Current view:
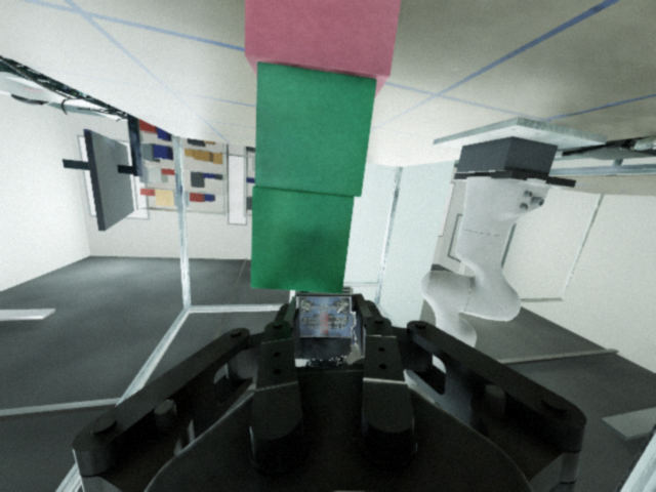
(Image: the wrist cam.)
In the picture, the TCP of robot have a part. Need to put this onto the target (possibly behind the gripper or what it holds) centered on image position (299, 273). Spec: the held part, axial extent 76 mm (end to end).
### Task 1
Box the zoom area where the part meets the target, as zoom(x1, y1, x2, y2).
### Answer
zoom(200, 160, 470, 430)
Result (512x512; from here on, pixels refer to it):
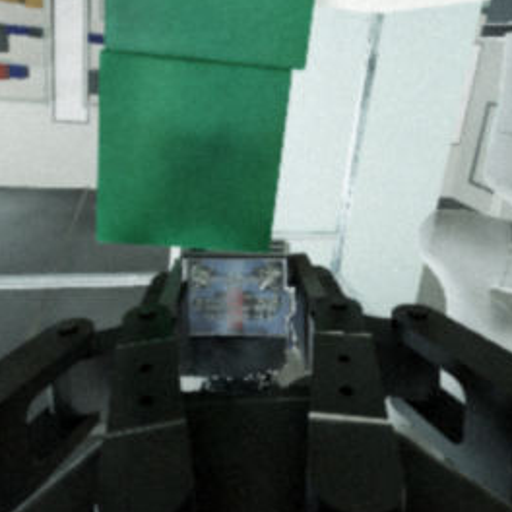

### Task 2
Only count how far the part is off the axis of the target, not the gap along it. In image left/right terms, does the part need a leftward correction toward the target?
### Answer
Yes

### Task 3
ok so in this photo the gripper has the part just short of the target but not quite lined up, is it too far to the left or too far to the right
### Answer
too far to the right

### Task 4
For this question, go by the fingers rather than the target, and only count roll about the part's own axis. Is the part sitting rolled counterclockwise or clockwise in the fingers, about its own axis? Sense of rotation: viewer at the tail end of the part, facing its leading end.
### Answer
Counterclockwise

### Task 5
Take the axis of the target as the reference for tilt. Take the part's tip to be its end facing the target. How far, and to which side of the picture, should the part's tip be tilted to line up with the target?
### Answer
7° to the right

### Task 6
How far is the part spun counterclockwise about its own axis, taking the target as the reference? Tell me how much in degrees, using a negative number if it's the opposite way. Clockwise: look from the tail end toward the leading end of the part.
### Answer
10

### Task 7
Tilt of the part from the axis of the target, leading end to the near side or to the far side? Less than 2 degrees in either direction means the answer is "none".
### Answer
Far side

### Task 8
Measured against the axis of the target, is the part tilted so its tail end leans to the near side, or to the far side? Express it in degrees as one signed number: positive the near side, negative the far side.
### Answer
14

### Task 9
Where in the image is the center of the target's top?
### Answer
[189, 215]

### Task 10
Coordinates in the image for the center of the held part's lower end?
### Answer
[238, 246]

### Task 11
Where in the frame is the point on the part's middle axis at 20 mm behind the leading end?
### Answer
[239, 306]

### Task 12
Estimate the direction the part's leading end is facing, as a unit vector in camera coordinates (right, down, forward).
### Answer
[-0.02, -1.00, -0.01]

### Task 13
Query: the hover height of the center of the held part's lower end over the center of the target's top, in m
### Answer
0.0092

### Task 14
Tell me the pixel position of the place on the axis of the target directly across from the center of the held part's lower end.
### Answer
[187, 241]

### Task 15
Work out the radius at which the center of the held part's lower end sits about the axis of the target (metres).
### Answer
0.0169
